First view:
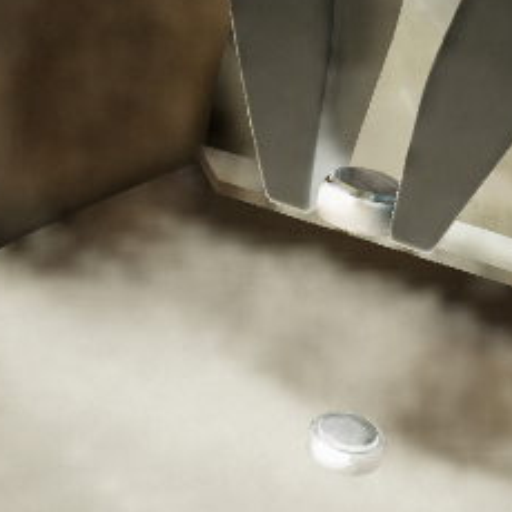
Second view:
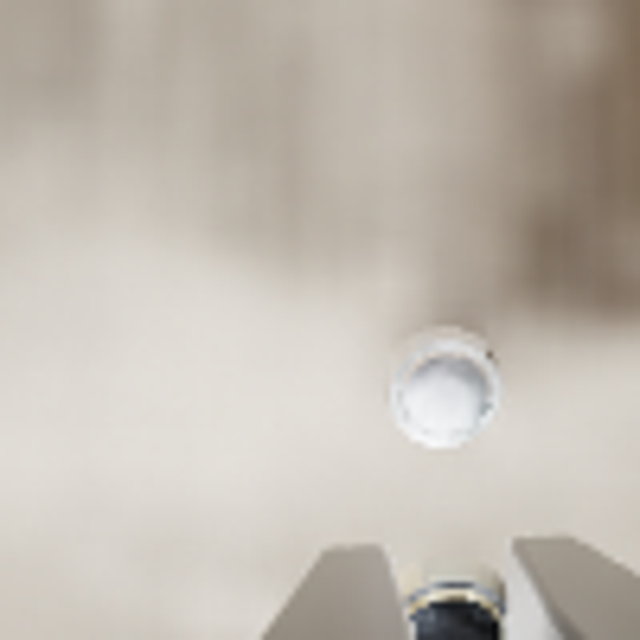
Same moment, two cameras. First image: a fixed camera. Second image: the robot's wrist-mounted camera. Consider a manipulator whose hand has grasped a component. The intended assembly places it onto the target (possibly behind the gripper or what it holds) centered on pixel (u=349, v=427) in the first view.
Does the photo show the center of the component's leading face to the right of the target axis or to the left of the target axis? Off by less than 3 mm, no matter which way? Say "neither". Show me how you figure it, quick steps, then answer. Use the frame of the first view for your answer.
Leading end at (360, 216), target at (349, 427)
Gap along the axis ≈ 24.6 mm
Pushed straight on, it lands at (309, 445)
Its miss has a component of 35.3 px left
Scale that way ≈ 9.33 px/mm
Offset = 35.3 / 9.33 = 3.8 mm
Final answer: left
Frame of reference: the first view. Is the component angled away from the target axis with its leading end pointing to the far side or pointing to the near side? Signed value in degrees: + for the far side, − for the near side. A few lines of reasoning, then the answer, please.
Leading end at (360, 216)
10 mm back along its center line: (391, 109)
If it were straight, that would be at (391, 107)
The difference has a component of 1.3 px to the near side
At about 1.69 px/mm, that's 1.3 / 1.69 = 0.8 mm
Its rear end leans asin(0.8 / 10) = 5° that way, so its leading end points to the far side
Final answer: 5
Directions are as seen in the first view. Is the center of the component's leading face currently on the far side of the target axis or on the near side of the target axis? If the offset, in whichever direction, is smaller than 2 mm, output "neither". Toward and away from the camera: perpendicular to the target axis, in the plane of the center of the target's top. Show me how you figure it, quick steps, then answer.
The first view: leading end at (360, 216), target at (349, 427)
The second view: leading end at (443, 613), target at (447, 396)
Let g be the gap along the axis, d the offset away from the first view's camera, and s the offset to the right in the first view
s ≈ -3.8 mm
In the first view it looks 18.0 mm out along the axis: 0.85 g + 0.53 d + 0.01 s = 18.0
In the second view it looks 12.8 mm out along the axis: 0.35 g - 0.93 d + 0.11 s = 12.8
Solving: g = 24.4 mm, d = -5.0 mm
Final answer: near side
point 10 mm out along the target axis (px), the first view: (368, 345)
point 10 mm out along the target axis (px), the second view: (462, 444)
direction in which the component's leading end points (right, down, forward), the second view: [-0.03, -0.33, 0.94]
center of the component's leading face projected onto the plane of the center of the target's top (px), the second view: (409, 468)
